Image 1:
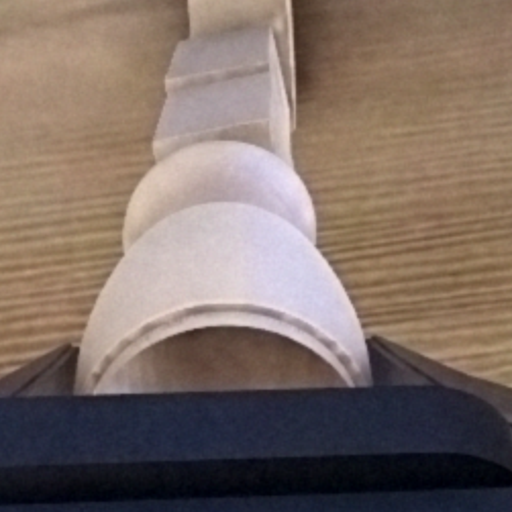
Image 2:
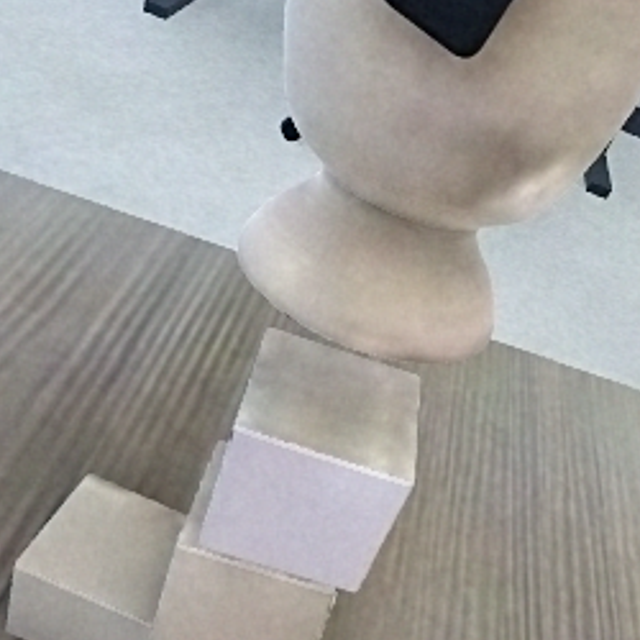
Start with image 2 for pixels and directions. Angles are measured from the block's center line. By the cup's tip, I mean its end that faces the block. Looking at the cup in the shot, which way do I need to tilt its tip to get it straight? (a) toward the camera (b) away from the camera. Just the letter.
b
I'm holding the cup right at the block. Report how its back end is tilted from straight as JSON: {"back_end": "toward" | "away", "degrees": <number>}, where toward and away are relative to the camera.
{"back_end": "away", "degrees": 5}
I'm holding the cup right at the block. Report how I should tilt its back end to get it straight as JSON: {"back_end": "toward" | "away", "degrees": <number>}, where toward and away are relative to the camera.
{"back_end": "toward", "degrees": 5}
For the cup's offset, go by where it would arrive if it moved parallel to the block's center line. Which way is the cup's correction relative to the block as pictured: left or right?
Right
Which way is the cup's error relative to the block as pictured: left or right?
Left
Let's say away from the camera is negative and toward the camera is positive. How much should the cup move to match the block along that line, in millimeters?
+1.0 mm
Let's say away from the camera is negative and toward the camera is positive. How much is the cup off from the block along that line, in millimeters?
-1.0 mm
